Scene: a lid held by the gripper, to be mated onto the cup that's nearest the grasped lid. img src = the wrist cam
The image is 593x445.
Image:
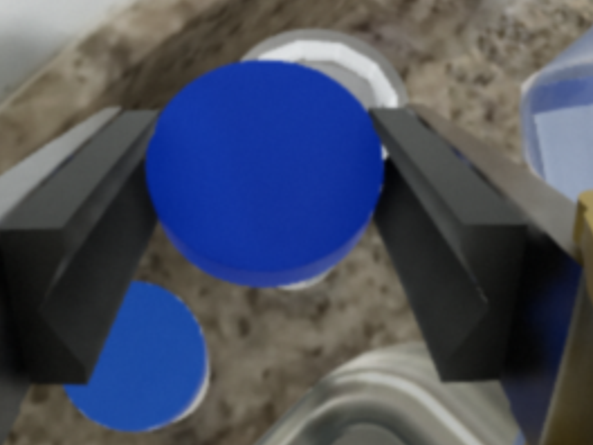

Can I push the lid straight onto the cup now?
Not yet. Swing the lid's top 2° closer to the camera, pivoting on its leading end. Move the lid 10.0 mm right and 25.1 mm farther from the camera. Then slide it straight on.

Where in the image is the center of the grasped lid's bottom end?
(264, 178)

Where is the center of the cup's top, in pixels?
(317, 107)

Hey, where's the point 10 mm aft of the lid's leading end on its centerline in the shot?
(264, 155)

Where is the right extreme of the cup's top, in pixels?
(399, 116)

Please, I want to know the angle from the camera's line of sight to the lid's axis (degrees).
25°

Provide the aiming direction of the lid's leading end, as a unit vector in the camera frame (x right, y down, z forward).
[-0.01, 0.29, 0.96]

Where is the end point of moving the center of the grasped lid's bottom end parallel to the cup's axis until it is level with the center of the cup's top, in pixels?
(264, 201)
